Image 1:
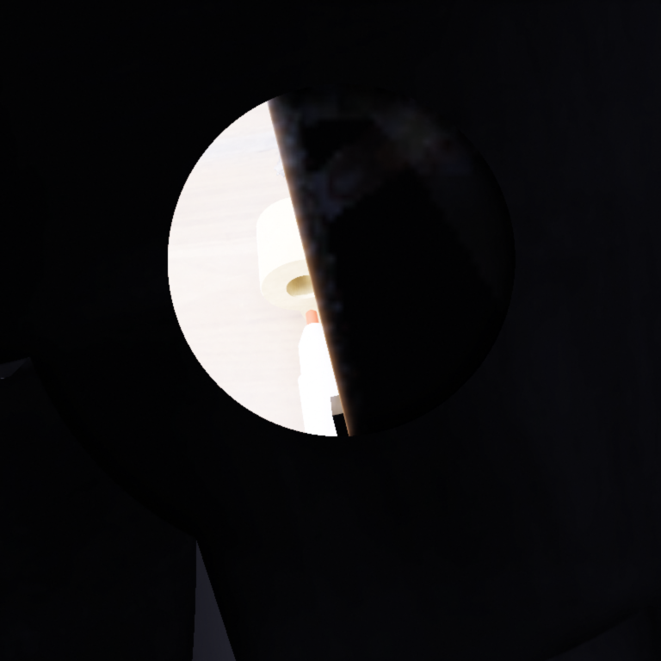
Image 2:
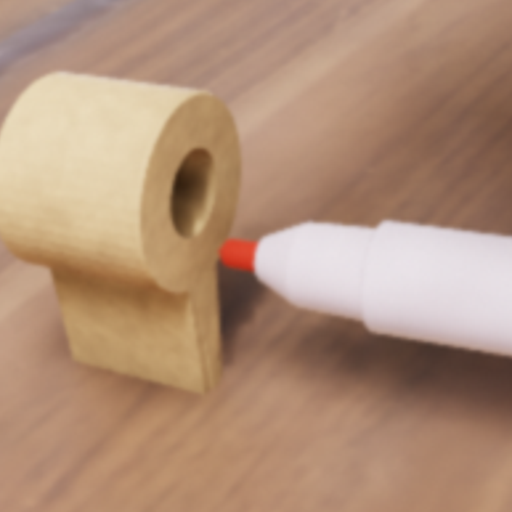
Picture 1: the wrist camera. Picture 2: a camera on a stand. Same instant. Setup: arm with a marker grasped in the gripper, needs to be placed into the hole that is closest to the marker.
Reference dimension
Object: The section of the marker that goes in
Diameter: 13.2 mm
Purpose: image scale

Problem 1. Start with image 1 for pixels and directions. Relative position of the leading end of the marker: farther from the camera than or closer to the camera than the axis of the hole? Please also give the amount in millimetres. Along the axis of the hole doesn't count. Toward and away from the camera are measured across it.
9.6 mm farther
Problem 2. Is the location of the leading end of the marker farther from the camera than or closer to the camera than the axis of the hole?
farther
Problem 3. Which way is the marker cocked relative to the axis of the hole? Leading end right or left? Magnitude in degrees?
2° left
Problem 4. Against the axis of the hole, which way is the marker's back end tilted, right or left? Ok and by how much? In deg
2° right
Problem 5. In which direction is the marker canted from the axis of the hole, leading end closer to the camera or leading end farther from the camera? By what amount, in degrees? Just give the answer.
1° farther
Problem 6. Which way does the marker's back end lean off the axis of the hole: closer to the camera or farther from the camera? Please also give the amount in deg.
1° closer
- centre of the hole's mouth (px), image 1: x=306, y=287
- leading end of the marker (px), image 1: x=310, y=308
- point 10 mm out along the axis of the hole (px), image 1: x=309, y=311
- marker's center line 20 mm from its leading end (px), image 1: x=318, y=357
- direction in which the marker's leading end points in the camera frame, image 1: [-0.17, -0.86, 0.47]
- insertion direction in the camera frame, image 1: [-0.14, -0.88, 0.45]
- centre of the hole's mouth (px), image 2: x=194, y=193
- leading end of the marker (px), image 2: x=217, y=250
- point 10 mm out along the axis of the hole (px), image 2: x=250, y=203
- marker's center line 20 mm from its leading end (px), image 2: x=335, y=269
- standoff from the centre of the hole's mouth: 3.3 mm
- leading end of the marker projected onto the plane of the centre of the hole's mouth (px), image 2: x=199, y=247
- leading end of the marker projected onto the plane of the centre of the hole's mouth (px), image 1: x=309, y=301
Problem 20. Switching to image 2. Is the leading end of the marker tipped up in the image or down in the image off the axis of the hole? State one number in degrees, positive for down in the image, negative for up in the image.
2
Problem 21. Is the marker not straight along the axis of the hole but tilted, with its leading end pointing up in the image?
no
